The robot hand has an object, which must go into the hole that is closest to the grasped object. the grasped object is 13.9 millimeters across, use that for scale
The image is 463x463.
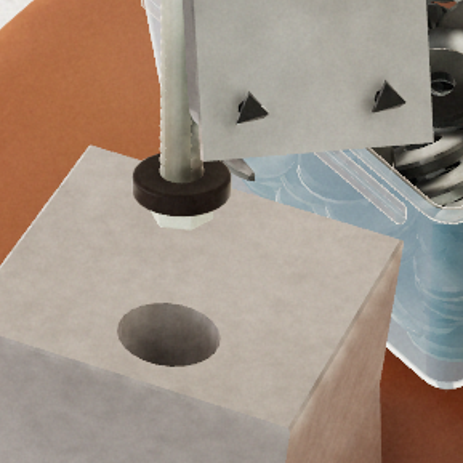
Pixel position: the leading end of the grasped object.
(181, 215)

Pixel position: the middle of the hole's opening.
(168, 334)

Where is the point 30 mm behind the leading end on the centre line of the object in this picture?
(182, 25)

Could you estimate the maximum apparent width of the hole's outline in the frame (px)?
104 px

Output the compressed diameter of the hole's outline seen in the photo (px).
63 px

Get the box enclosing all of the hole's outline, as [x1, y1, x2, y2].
[116, 302, 220, 366]

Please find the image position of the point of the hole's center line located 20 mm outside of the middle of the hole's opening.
(182, 224)

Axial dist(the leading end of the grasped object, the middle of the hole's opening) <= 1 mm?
no

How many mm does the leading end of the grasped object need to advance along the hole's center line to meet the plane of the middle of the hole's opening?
27.4 mm

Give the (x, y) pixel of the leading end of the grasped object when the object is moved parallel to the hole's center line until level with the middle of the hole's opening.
(162, 368)

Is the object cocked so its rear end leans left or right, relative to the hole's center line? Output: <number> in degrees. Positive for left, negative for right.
6

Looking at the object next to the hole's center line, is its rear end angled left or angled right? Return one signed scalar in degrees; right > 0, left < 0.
-6

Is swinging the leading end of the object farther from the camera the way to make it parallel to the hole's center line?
yes

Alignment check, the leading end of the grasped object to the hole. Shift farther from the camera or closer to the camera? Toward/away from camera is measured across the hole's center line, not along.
farther

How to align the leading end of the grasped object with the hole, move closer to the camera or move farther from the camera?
farther
